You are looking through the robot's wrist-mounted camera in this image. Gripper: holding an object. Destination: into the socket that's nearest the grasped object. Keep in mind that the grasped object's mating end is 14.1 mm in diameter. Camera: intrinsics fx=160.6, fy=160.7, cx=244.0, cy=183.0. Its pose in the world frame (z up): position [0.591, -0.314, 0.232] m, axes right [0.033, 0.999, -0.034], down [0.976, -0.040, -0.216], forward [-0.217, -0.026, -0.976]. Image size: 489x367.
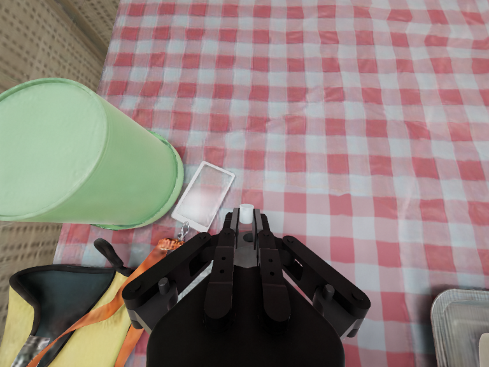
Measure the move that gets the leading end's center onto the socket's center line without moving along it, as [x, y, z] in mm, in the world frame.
[1.4, 3.7, 2.3]

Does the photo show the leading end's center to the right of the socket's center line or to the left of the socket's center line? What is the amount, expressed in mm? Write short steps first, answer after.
Leading end at (246, 221), socket at (250, 237)
Gap along the axis ≈ 18.3 mm
Pushed straight in, it lands at (246, 236)
Its miss has a component of 3.3 px to the left
Scale that way ≈ 0.92 px/mm
Offset = 3.3 / 0.92 = 3.6 mm
=> left, 3.6 mm

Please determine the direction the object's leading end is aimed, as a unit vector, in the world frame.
[0.92, -0.09, -0.39]

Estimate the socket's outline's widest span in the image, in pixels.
14 px

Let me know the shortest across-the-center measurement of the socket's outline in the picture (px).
9 px

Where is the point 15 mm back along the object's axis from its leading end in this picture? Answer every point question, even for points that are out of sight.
(246, 208)

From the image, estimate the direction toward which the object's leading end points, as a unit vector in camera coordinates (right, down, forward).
[-0.05, 0.98, 0.19]

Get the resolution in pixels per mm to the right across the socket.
0.9

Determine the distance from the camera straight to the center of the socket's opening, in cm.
18.4 cm

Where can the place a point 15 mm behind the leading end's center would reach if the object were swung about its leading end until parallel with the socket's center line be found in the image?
(245, 208)
